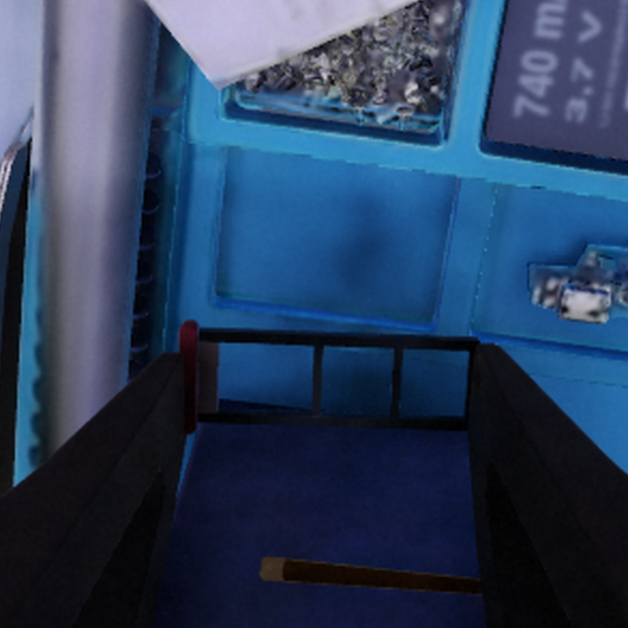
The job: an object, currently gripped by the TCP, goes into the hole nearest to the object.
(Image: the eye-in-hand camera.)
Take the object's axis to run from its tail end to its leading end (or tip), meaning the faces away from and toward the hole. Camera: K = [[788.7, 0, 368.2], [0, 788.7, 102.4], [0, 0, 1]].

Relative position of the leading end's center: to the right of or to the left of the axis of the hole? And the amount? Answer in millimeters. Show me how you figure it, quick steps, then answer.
Leading end at [326, 435], hole at [432, 585]
Gap along the axis ≈ 17.6 mm
Pushed straight in, it lands at [311, 540]
Its miss has a component of 127.0 px to the left
Scale that way ≈ 7.07 px/mm
Offset = 127.0 / 7.07 = 18.0 mm
Answer: Left, 18.0 mm

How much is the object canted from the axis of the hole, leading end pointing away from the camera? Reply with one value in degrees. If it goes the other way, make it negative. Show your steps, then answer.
If it were straight, the object would be seen about 54° from end-on
It's seen about 55° from end-on
Its tail end leans 55 - 54 = 1° further from the camera, so its leading end points nearer to the camera
Answer: -1

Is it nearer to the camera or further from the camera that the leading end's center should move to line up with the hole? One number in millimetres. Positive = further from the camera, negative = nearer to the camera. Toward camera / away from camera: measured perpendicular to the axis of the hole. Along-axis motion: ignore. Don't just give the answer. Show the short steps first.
Leading end at [326, 435], hole at [432, 585]
Gap along the axis ≈ 17.6 mm
Pushed straight in, it lands at [311, 540]
Its miss has a component of 16.7 px further from the camera
Scale that way ≈ 5.5 px/mm
Offset = 16.7 / 5.5 = 3.0 mm
Answer: -3.0
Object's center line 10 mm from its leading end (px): [329, 370]
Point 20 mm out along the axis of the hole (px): [456, 461]
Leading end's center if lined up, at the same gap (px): [453, 476]
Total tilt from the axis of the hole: 5°
